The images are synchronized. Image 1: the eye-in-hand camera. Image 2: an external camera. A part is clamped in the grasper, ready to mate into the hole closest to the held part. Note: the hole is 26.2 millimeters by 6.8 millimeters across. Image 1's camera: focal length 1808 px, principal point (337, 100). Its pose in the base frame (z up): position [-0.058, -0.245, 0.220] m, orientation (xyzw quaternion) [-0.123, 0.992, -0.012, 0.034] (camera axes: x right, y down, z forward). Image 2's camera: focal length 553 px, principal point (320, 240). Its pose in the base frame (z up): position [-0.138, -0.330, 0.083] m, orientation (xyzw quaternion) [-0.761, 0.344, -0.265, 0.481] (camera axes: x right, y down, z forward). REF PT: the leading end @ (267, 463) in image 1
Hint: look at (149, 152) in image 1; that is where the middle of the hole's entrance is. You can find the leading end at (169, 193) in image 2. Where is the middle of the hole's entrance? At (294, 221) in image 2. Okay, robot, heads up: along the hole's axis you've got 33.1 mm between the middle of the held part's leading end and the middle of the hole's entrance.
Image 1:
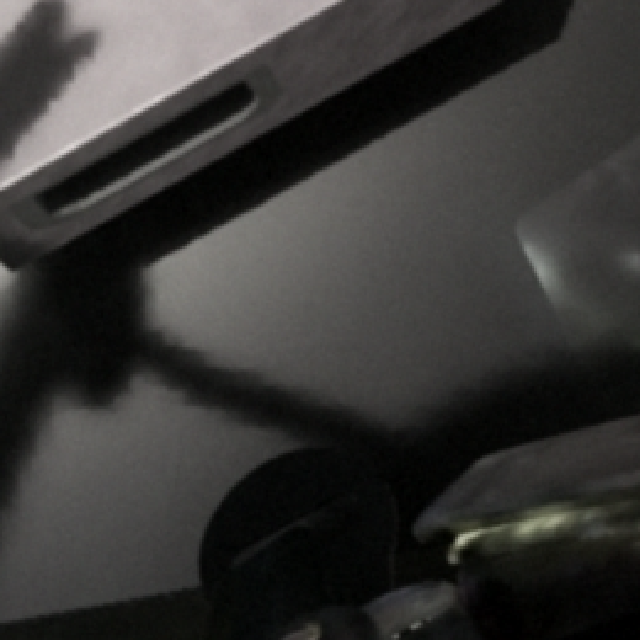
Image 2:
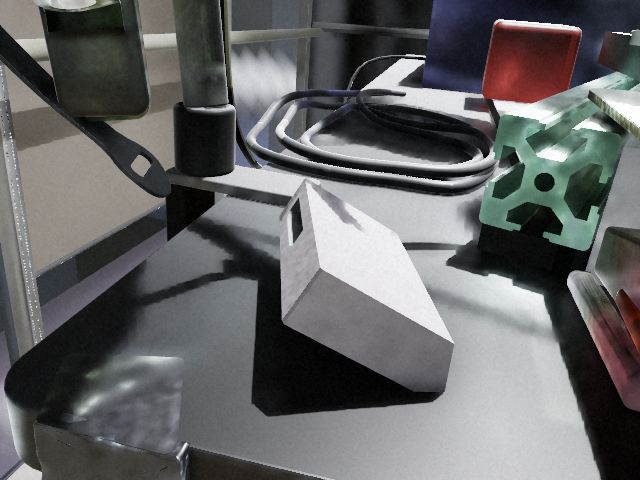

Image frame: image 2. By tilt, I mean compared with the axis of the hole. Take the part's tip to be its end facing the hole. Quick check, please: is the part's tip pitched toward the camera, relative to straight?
No
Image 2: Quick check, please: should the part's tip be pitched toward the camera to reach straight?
Yes
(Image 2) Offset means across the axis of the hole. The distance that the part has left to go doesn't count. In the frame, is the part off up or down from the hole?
down
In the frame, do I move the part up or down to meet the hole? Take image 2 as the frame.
up
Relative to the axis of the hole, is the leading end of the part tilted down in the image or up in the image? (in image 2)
Down
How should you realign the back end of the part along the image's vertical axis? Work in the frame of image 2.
Tilt it down
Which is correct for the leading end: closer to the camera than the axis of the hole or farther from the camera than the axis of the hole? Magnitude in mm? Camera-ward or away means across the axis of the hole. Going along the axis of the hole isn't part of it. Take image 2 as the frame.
8 mm farther
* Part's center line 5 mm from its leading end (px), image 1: (281, 498)
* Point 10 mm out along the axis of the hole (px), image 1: (181, 224)
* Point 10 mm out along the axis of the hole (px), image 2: (264, 204)
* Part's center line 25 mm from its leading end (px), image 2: (97, 127)
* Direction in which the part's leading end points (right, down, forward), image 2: [0.65, 0.66, 0.37]
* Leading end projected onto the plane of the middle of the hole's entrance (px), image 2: (271, 250)
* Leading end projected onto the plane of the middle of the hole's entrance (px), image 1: (161, 216)
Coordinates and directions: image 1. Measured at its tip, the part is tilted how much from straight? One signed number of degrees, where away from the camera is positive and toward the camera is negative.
+15°
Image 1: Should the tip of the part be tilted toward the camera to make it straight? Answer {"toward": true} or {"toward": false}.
{"toward": true}
